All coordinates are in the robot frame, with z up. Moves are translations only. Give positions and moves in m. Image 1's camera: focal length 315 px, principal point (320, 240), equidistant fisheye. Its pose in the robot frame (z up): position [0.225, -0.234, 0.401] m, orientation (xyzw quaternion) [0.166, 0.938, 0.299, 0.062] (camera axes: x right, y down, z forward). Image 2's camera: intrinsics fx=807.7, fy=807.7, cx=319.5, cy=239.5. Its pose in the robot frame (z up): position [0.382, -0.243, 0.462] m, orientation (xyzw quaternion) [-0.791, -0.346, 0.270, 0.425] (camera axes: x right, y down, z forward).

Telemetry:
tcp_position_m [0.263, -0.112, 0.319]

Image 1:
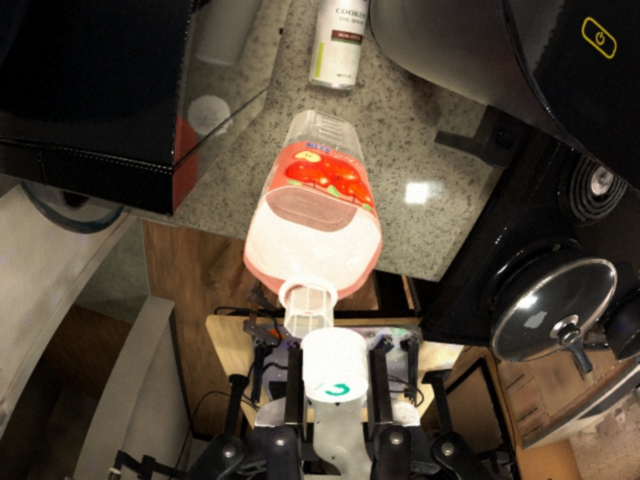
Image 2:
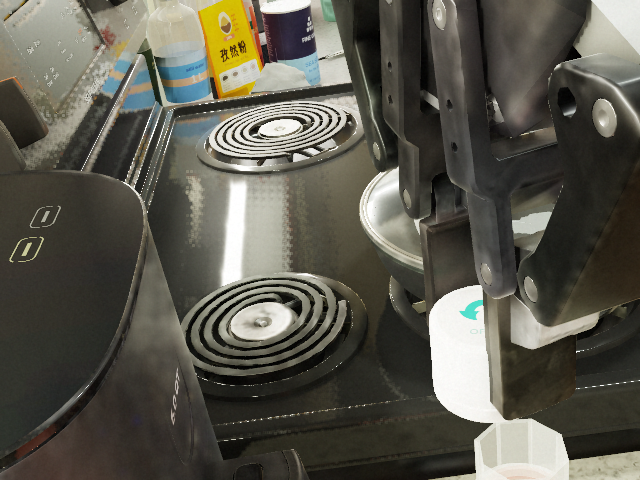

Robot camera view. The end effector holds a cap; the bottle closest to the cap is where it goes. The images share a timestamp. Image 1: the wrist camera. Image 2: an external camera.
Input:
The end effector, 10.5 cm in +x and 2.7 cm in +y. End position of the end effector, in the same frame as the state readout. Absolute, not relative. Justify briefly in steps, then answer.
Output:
Now at [0.263, -0.112, 0.319]
Move by [0.105, 0.027, 0.000]
x: 0.263 + 0.105 = 0.368
y: -0.112 + 0.027 = -0.085
z: 0.319 + 0.000 = 0.319
Answer: [0.368, -0.085, 0.319]
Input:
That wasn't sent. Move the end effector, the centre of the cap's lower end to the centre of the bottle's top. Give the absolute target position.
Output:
[0.275, -0.114, 0.305]
